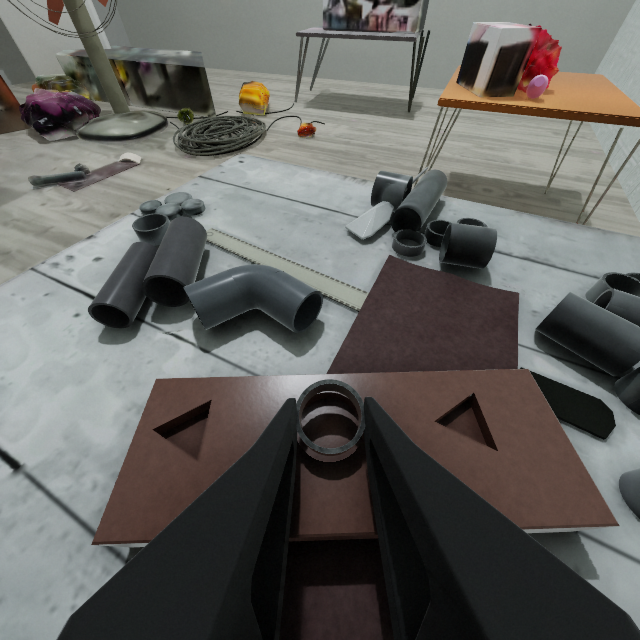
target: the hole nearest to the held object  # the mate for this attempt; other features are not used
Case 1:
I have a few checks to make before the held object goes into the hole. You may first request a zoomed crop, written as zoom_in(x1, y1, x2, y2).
zoom_in(250, 370, 410, 530)
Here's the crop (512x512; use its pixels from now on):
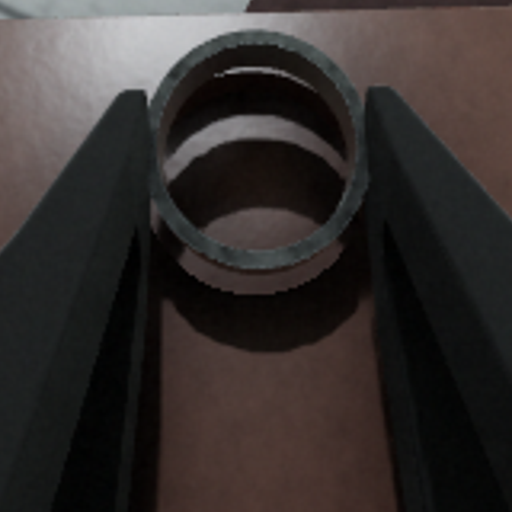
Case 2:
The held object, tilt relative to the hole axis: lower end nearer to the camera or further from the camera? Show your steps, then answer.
Lower end at (255, 158)
10 mm back along its center line: (256, 143)
If it were straight, that would be at (257, 126)
The difference has a component of 15.7 px nearer to the camera
At about 8.08 px/mm, that's 15.7 / 8.08 = 1.9 mm
Its upper end leans asin(1.9 / 10) = 11° that way, so its lower end points further from the camera
=> Further
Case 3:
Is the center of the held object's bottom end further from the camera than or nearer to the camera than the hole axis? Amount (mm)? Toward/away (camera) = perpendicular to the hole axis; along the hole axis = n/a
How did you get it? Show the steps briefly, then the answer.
Lower end at (255, 158), hole at (253, 174)
Gap along the axis ≈ 2.9 mm
Pushed straight in, it lands at (255, 166)
Its miss has a component of 7.7 px further from the camera
Scale that way ≈ 7.59 px/mm
Offset = 7.7 / 7.59 = 1.0 mm
=> 1.0 mm further
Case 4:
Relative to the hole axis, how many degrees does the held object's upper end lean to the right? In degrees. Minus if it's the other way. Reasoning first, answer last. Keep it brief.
Lower end at (255, 158)
10 mm back along its center line: (256, 143)
If it were straight, that would be at (257, 126)
The difference has a component of 0.3 px to the left
At about 8.33 px/mm, that's 0.3 / 8.33 = 0.0 mm
Its upper end leans asin(0.0 / 10) = 0° that way
=> 0
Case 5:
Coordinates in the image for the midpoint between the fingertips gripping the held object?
(256, 127)
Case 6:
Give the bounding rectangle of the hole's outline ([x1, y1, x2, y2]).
[141, 71, 364, 294]
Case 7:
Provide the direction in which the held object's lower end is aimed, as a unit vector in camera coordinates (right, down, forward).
[0.02, 0.49, 0.87]
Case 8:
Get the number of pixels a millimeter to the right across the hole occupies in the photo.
7.6
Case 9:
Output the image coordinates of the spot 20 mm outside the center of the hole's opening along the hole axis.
(256, 109)
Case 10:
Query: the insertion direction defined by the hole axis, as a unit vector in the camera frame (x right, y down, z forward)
[0.00, 0.65, 0.76]
